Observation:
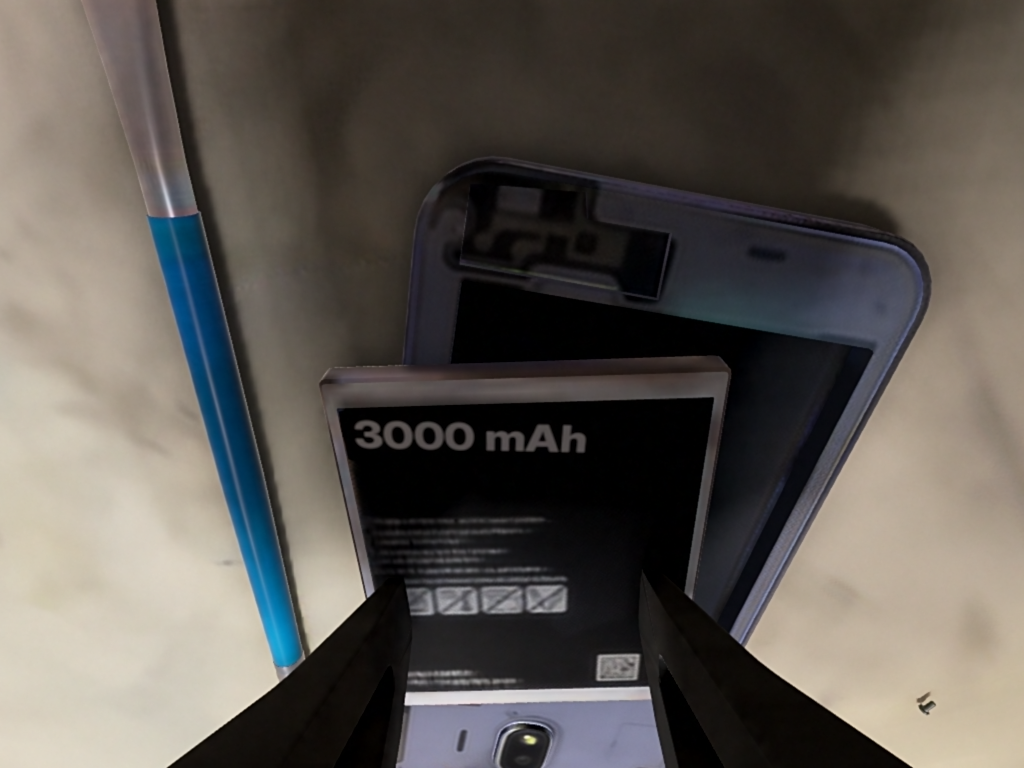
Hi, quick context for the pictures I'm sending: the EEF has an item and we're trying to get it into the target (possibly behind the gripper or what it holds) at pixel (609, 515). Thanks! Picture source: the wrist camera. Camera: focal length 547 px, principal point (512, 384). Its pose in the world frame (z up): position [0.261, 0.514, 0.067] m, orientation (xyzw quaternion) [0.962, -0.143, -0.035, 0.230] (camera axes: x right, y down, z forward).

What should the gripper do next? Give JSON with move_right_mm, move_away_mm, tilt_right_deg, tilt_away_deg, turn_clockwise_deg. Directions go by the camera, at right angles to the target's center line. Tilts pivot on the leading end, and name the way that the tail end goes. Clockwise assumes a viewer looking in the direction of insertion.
{"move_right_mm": 15.9, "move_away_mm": -5.6, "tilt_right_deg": 0, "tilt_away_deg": 0, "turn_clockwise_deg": 12}
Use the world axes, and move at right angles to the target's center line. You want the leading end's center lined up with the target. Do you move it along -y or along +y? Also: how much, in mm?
+y, 3 mm
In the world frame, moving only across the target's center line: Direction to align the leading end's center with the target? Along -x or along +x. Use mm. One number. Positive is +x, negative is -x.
17
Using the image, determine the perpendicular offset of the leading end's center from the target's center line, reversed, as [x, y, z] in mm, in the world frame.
[16.6, 3.1, 0.0]
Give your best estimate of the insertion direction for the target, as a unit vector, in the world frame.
[0.00, 0.00, -1.00]
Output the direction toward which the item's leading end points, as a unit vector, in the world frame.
[0.00, 0.01, -1.00]
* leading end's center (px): (528, 549)
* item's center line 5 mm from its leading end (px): (528, 568)
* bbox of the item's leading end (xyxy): [326, 354, 722, 685]
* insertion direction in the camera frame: [0.00, -0.45, 0.89]
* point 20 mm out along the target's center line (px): (630, 603)
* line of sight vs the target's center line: 41.4°
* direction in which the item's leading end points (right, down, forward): [0.00, -0.46, 0.89]
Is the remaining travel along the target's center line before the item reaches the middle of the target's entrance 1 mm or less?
yes
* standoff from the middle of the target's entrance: 0 mm
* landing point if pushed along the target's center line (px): (528, 547)
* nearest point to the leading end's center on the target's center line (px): (609, 517)
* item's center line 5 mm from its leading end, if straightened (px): (528, 568)
